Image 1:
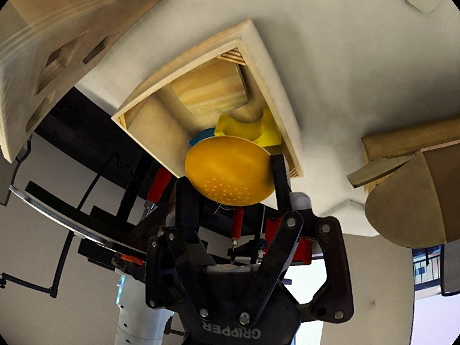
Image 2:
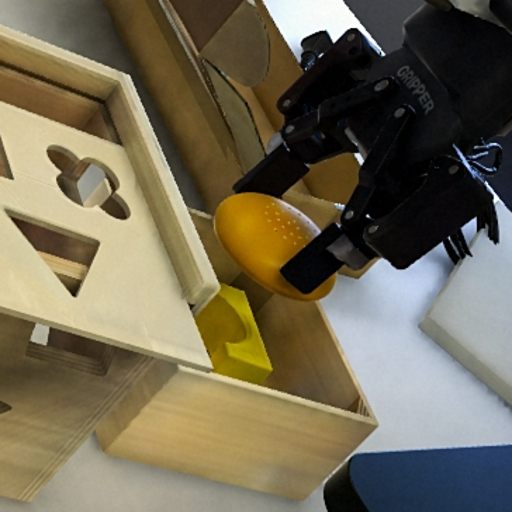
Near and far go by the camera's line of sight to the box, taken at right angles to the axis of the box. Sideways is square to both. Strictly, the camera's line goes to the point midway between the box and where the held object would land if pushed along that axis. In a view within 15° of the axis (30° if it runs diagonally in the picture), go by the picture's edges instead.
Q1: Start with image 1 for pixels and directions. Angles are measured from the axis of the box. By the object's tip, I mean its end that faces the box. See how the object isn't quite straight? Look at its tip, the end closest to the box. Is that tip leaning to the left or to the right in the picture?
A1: Right

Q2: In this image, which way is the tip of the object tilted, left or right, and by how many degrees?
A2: Right, 2 degrees

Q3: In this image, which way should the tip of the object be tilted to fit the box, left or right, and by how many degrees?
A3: Left, 2 degrees

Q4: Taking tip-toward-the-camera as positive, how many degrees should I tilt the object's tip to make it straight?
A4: 4 degrees

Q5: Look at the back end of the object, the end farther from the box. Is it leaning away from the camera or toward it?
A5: Toward it

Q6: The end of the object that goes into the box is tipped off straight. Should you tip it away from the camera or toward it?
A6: toward

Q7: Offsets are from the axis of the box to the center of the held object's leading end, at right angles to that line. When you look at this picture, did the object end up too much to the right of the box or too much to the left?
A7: right
